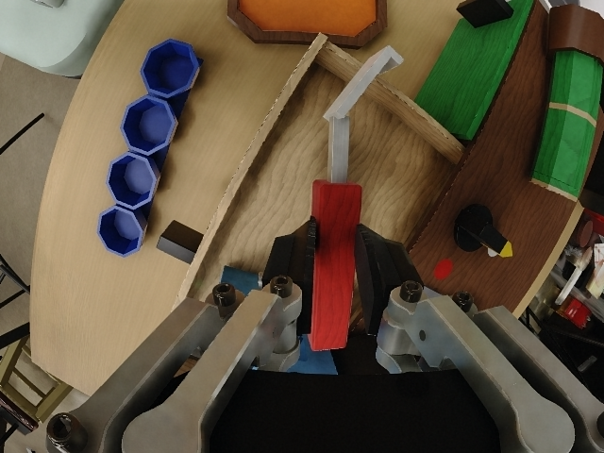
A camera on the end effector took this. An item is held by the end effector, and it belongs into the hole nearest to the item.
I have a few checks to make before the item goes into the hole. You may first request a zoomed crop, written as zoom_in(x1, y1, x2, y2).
zoom_in(190, 210, 400, 420)
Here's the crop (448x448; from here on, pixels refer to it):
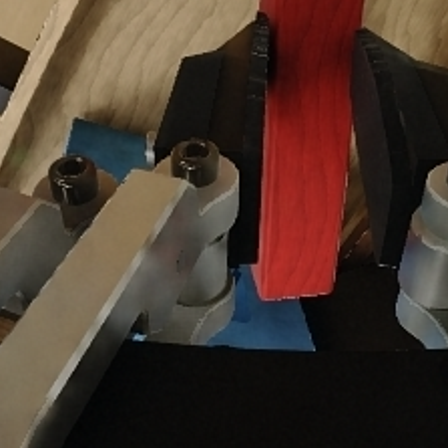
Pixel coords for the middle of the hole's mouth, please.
(207,288)
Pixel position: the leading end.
(289,278)
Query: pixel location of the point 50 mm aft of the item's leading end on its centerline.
(304,90)
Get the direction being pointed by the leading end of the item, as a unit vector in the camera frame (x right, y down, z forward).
[-0.03, 0.96, 0.27]
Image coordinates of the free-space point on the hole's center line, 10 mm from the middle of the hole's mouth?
(221,259)
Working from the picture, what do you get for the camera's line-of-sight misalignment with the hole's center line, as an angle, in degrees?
52°
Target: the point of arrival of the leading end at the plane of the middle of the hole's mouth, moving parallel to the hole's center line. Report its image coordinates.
(271,310)
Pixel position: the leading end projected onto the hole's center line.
(223,255)
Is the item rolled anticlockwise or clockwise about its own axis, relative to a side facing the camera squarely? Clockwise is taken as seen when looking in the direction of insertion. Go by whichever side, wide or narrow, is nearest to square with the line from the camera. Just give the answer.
Anticlockwise
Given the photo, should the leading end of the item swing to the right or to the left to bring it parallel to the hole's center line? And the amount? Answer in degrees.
Left, 19°
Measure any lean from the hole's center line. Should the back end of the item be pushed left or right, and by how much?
Right, 19°
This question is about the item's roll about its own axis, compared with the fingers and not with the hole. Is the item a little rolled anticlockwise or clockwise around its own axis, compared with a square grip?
Anticlockwise
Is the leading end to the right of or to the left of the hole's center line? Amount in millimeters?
Right, 17 mm
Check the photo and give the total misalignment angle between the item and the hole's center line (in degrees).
19°
